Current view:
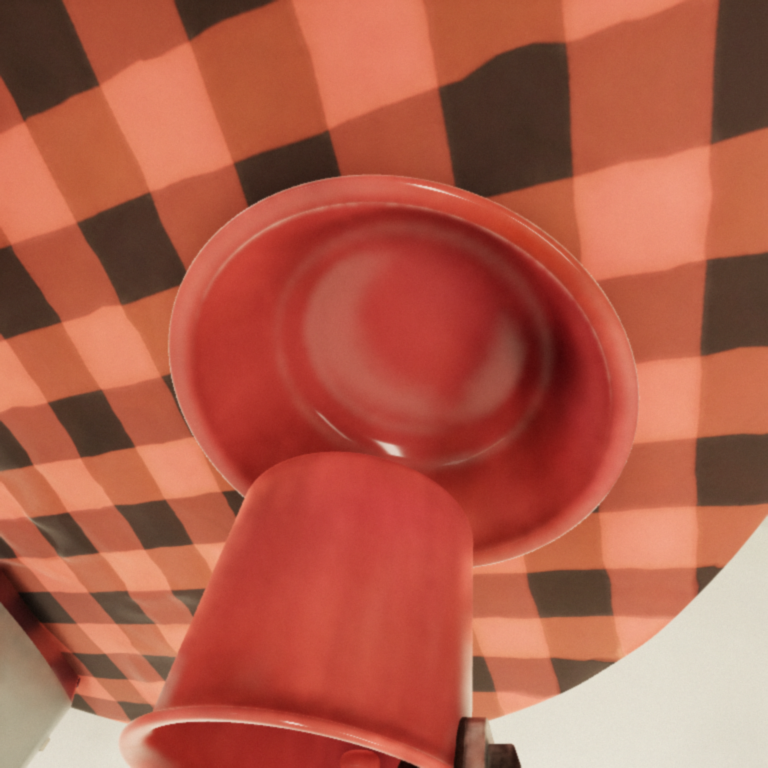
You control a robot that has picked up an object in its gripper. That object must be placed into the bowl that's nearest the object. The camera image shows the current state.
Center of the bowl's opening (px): (385, 418)
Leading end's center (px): (358, 525)
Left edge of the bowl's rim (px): (179, 348)
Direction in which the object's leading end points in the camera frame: [0.14, -0.64, 0.76]
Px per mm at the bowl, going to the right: 2.9
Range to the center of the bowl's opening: 19.9 cm
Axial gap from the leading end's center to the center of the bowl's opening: 2.2 cm
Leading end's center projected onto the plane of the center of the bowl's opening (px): (372, 482)
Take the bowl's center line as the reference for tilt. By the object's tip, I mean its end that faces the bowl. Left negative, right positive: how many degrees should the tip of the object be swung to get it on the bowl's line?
5°
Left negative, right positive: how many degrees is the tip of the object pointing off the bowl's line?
-5°
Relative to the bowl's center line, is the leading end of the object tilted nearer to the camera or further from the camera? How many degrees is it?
Nearer, 4 degrees
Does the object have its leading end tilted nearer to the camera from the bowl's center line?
Yes
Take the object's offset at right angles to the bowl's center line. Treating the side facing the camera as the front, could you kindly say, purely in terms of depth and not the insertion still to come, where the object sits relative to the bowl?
Behind it
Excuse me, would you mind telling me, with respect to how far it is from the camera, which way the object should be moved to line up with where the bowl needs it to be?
Nearer the camera
